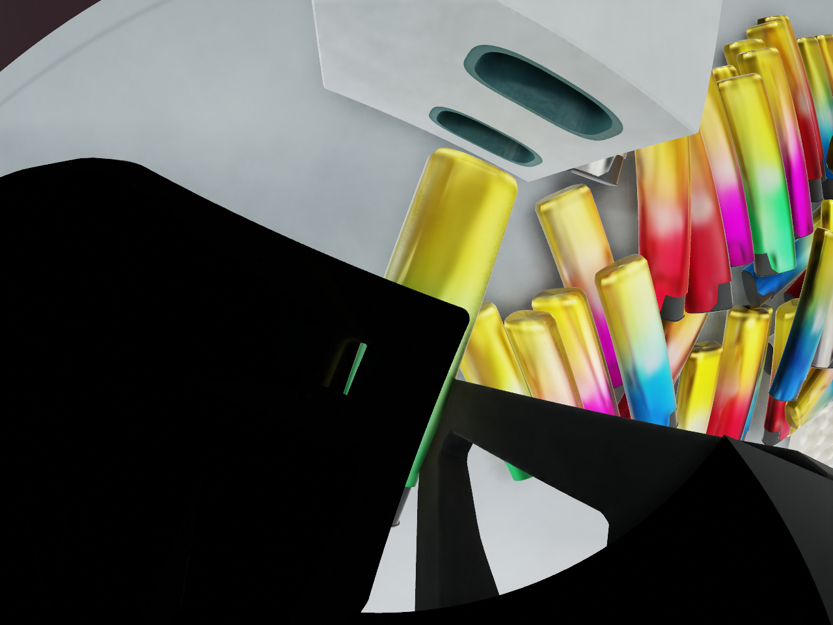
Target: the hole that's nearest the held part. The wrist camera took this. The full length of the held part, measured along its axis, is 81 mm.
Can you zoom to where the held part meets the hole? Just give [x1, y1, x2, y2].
[340, 60, 620, 340]
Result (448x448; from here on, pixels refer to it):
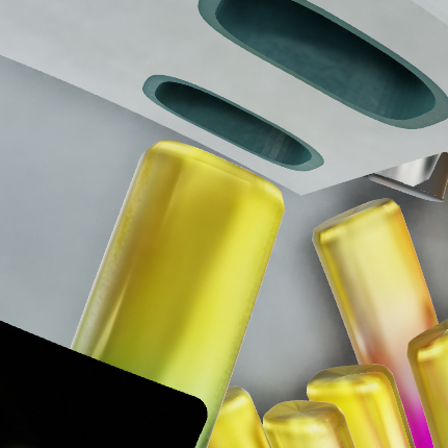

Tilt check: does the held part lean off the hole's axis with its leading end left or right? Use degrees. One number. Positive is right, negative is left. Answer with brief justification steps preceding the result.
Leading end at (218, 168)
30 mm back along its center line: (147, 372)
If it were straight, that would be at (132, 367)
The difference has a component of 15.4 px right
At about 7.55 px/mm, that's 15.4 / 7.55 = 2.0 mm
Its tail end leans asin(2.0 / 30) = 4° that way, so its leading end points left
=> -4

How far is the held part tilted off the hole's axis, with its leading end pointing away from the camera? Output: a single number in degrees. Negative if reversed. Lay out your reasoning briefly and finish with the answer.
If it were straight, the held part would be seen about 74° from end-on
It's seen about 67° from end-on
Its tail end leans 74 - 67 = 7° toward the camera, so its leading end points away from the camera
=> 7

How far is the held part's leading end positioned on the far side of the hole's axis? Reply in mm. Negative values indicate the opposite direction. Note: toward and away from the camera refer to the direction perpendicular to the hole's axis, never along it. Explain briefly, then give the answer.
Leading end at (218, 168), hole at (233, 124)
Gap along the axis ≈ 8.0 mm
Pushed straight in, it lands at (239, 120)
Its miss has a component of 6.7 px toward the camera
Scale that way ≈ 2.4 px/mm
Offset = 6.7 / 2.4 = 2.8 mm
=> -2.8

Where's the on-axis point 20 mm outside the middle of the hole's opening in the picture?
(179, 247)

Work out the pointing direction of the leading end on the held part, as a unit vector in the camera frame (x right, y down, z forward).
[0.33, -0.94, 0.04]

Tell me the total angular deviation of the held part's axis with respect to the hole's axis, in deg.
8
